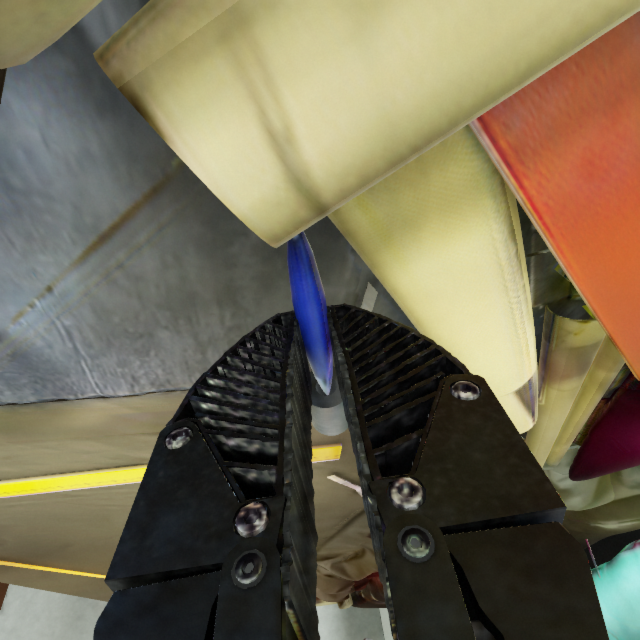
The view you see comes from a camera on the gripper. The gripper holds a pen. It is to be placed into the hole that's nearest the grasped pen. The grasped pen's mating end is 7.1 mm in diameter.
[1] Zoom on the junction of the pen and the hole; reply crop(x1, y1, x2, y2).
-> crop(260, 350, 360, 450)
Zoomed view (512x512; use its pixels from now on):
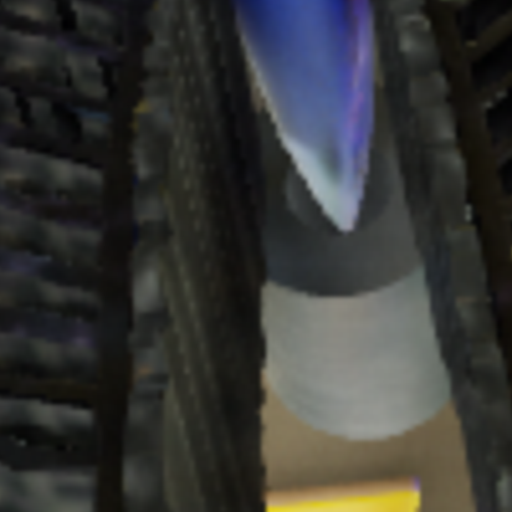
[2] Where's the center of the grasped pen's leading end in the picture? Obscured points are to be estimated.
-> [346, 224]
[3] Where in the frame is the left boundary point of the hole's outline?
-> [285, 194]
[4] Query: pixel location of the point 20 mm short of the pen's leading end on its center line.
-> [321, 98]
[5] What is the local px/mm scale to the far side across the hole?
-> 10.9
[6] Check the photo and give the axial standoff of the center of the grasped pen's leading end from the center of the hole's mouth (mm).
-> 4.2
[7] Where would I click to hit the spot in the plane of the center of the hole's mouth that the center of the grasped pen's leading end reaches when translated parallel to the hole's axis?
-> [350, 248]
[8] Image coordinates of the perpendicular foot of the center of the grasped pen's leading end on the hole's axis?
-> [334, 159]
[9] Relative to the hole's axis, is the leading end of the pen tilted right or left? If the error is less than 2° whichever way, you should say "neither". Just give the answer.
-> neither
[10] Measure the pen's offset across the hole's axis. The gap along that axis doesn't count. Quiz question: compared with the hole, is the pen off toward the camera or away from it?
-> Toward it
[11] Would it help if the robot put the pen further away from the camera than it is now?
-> Yes
